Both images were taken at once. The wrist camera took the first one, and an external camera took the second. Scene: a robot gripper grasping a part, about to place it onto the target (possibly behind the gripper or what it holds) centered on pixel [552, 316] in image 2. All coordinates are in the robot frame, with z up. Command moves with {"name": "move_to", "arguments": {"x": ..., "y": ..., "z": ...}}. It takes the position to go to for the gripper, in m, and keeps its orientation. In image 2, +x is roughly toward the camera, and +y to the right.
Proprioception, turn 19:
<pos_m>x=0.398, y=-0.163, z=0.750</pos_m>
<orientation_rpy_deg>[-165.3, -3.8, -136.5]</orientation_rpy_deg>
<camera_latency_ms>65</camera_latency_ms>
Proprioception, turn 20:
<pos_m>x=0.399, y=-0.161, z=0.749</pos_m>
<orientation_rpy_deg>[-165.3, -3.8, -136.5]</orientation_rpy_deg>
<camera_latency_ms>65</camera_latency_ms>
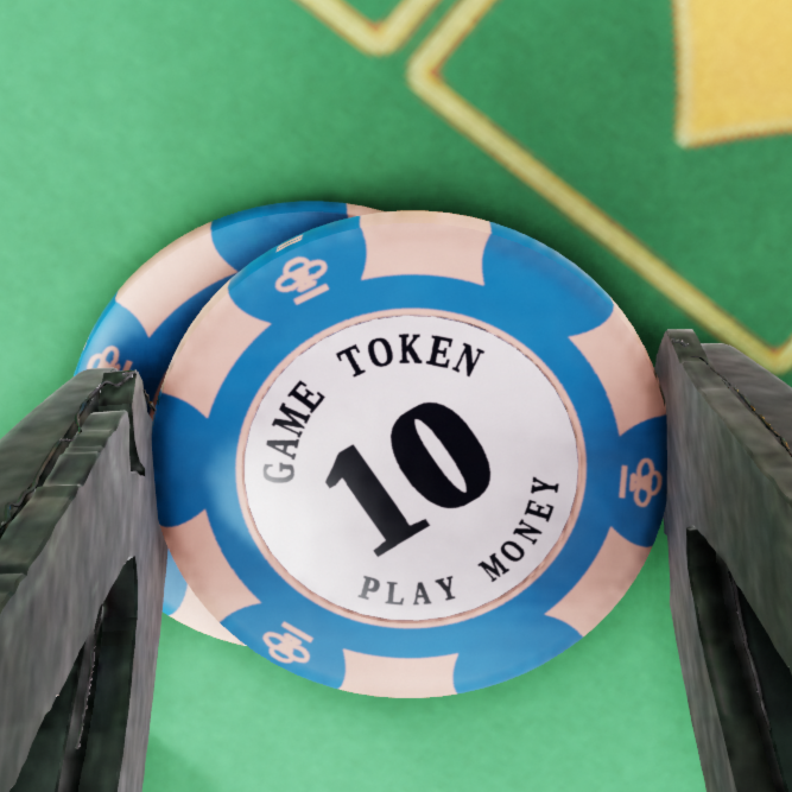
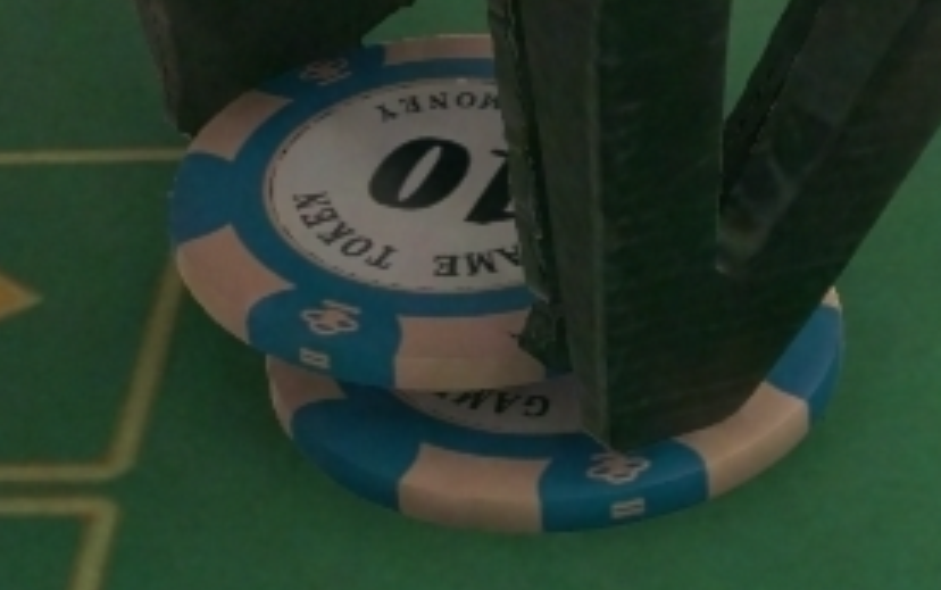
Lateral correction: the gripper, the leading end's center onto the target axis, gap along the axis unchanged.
{"name": "move_to", "arguments": {"x": 0.403, "y": -0.154, "z": 0.749}}
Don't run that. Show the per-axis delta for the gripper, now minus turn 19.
x=0.001, y=0.002, z=-0.001
